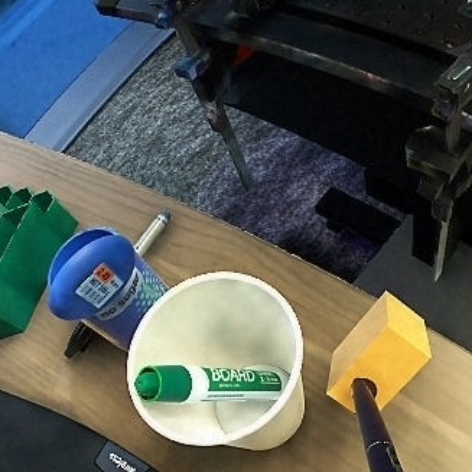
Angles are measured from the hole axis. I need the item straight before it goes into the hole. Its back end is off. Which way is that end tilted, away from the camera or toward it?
Toward the camera.
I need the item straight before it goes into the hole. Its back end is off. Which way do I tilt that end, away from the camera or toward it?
Away from the camera.
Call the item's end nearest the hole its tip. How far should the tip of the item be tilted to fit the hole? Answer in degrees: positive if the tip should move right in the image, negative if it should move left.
+8°
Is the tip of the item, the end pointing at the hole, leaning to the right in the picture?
No
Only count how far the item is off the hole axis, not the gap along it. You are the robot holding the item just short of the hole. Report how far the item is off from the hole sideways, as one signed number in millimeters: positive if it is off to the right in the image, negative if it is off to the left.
-2.8 mm
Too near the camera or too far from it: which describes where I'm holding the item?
Too near the camera.
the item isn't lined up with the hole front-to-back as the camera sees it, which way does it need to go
back, away from the camera
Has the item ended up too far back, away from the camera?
No
